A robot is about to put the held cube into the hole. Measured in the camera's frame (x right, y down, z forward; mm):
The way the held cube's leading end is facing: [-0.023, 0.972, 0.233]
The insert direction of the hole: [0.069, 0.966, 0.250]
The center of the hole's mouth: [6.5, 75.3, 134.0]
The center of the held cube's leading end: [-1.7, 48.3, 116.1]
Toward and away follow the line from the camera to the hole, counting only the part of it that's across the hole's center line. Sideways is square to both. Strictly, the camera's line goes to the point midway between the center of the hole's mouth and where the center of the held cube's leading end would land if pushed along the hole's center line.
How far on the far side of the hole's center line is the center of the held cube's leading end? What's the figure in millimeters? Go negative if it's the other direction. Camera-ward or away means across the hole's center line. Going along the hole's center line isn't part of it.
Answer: -10

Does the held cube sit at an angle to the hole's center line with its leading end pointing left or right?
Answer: Left

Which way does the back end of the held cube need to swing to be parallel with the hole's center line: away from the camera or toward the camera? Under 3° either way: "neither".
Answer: neither

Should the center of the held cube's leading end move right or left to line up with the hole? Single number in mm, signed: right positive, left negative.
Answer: 6
